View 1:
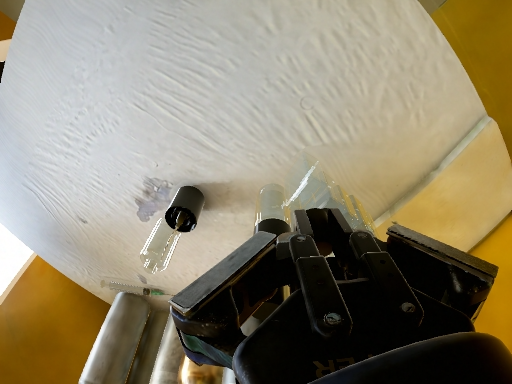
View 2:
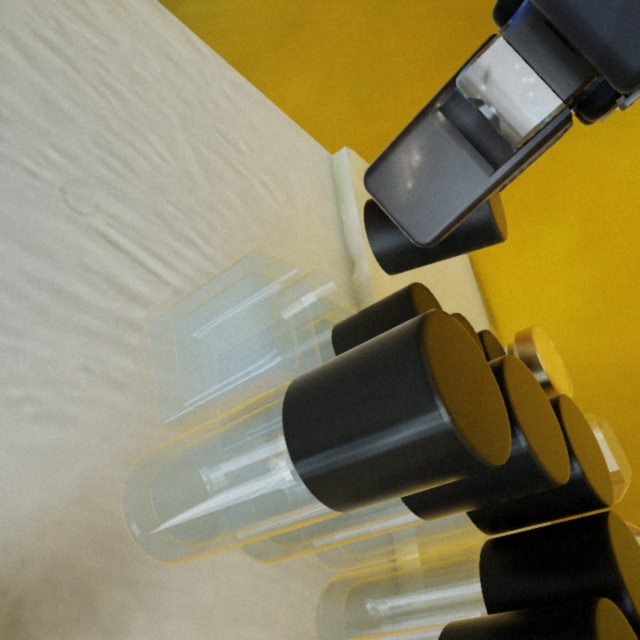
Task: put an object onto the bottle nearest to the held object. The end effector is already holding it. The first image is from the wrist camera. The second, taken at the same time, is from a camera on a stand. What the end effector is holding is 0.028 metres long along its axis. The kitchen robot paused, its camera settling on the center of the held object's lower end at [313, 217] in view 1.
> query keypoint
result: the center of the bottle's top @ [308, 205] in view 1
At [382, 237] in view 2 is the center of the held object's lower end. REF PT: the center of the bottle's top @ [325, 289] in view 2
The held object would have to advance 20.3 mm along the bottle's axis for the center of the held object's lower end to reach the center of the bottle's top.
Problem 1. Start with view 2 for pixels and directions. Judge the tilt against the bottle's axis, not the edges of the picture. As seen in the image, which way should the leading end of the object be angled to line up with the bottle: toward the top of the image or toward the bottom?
bottom

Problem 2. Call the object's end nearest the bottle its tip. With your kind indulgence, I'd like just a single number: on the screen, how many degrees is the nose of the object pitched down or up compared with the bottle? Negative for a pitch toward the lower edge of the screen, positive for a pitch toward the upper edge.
+12°

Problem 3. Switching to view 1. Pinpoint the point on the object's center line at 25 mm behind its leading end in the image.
[318, 247]

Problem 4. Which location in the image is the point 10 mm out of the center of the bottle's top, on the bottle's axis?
[309, 213]

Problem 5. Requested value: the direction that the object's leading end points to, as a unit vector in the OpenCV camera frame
[0.01, -0.68, 0.73]

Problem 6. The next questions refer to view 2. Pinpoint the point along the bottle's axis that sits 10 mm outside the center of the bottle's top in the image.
[355, 272]

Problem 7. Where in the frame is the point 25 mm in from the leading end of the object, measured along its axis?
[484, 202]

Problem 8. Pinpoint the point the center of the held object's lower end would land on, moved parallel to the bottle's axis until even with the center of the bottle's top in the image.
[318, 275]

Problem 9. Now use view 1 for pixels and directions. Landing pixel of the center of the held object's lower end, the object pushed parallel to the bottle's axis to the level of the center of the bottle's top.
[309, 201]
